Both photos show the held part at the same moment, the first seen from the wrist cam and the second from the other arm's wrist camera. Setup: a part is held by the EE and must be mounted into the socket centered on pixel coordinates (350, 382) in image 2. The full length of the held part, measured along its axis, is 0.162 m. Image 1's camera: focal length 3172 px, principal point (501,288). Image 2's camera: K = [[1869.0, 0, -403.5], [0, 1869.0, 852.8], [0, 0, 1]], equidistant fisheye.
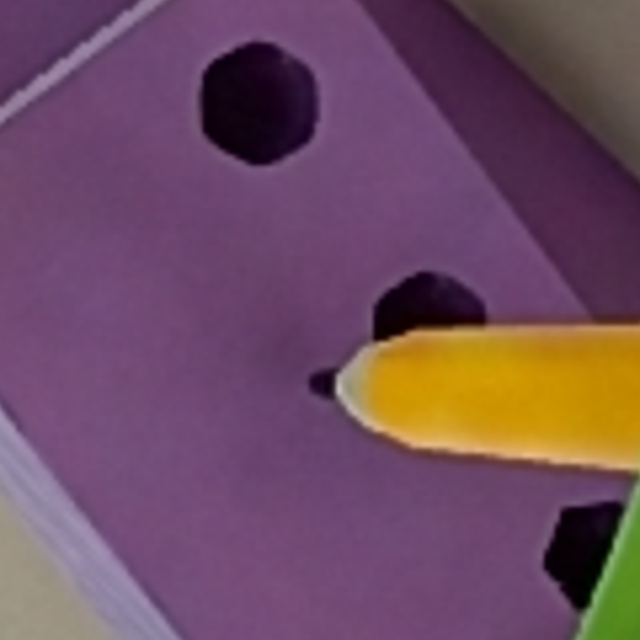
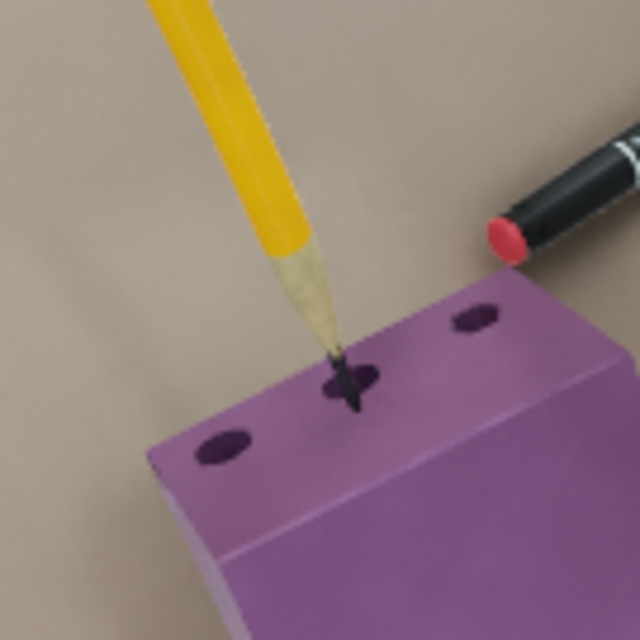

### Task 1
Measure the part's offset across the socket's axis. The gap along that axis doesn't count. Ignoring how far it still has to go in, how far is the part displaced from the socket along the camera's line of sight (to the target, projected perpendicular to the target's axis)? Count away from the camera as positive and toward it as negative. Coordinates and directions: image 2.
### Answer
-9 mm
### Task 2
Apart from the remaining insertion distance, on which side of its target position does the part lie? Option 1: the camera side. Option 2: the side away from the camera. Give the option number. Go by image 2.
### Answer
1
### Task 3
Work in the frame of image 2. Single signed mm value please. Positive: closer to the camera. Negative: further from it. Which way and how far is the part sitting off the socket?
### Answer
9
